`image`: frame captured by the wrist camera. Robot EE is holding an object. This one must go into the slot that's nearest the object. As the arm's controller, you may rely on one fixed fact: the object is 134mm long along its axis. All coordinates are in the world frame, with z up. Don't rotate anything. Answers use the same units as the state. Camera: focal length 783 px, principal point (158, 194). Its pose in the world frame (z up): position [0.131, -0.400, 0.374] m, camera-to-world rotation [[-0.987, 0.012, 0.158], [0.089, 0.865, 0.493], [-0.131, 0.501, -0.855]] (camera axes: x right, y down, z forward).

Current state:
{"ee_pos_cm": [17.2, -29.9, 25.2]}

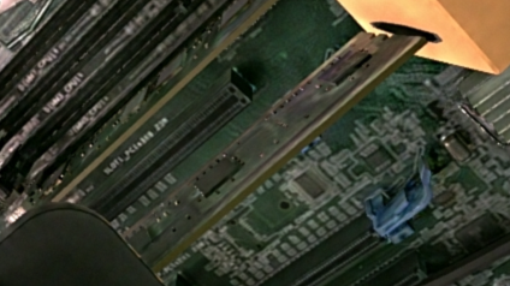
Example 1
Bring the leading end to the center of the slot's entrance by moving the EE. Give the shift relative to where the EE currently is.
[-0.2, -0.1, 0.0]
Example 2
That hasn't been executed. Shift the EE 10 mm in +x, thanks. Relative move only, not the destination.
[1.0, 0.0, 0.0]
